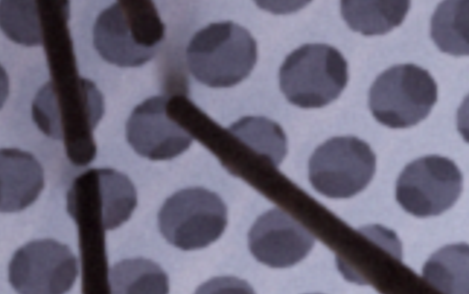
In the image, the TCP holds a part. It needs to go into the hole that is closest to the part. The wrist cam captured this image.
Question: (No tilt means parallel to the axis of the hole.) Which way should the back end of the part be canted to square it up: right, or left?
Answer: It should be canted left.
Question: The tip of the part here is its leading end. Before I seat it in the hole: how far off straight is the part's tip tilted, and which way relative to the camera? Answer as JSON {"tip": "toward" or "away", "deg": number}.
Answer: {"tip": "away", "deg": 9}
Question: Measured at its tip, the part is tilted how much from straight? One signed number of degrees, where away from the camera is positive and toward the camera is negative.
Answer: +9°
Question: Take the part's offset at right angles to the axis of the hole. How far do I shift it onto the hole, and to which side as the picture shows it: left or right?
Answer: 3 mm to the left
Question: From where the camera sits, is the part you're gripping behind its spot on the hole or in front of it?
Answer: In front
